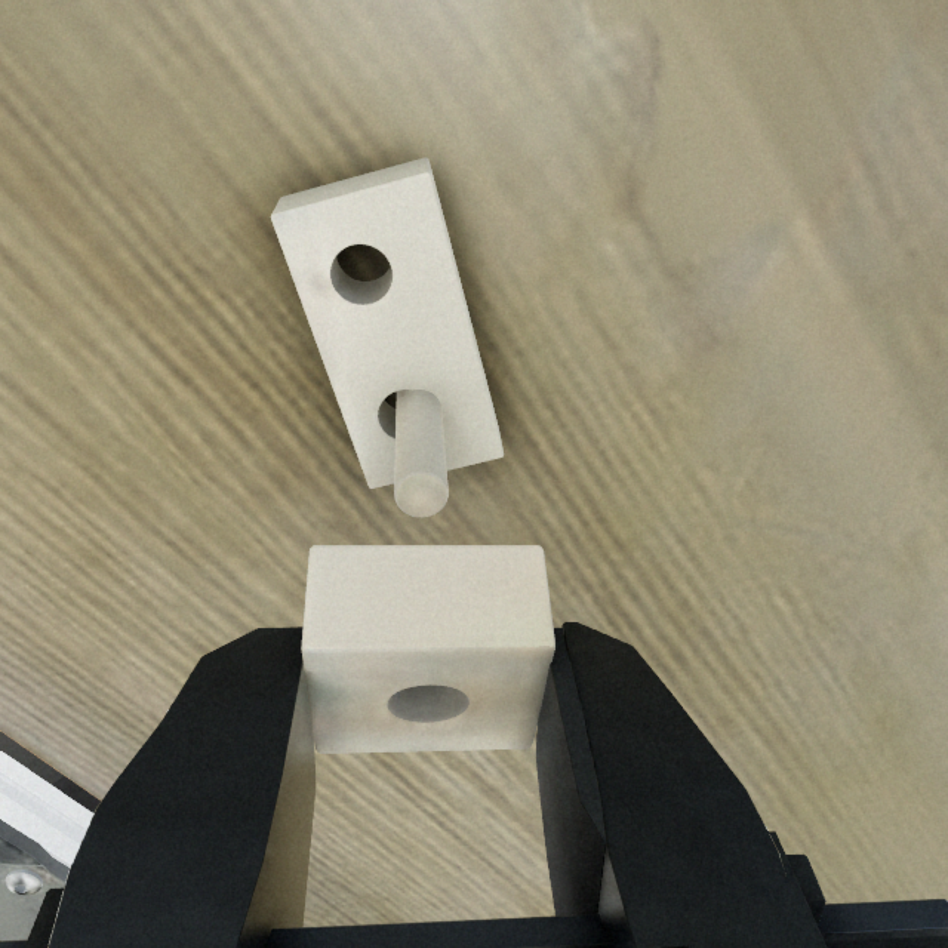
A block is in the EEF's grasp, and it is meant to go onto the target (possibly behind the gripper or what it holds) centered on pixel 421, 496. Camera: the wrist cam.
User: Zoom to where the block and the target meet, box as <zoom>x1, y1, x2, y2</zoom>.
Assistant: <zoom>280, 360, 650, 730</zoom>
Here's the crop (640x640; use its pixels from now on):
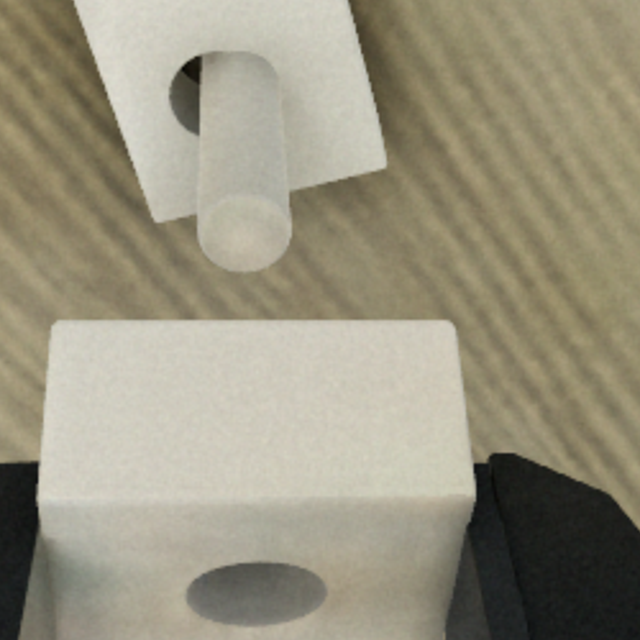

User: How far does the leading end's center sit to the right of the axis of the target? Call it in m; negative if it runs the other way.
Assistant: 0.0001

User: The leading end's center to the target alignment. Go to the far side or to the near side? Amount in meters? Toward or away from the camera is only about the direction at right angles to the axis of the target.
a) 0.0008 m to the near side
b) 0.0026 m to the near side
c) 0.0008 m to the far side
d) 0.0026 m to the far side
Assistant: c

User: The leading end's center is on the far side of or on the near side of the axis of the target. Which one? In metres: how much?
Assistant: 0.0008 m to the near side

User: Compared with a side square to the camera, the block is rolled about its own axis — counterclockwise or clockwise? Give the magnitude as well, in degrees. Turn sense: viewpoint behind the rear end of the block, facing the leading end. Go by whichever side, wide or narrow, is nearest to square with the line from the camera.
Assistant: 2° clockwise

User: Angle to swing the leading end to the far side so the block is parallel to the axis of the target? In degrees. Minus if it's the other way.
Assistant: 20

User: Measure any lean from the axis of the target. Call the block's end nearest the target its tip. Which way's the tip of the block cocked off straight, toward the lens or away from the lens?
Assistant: Toward
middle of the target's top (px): (245, 236)
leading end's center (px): (251, 422)
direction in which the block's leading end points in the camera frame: [-0.05, -0.76, 0.65]
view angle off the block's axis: 58°
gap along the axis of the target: 0.0304 m
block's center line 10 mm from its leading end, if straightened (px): (253, 505)
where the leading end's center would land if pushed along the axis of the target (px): (245, 229)
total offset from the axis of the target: 0.0008 m
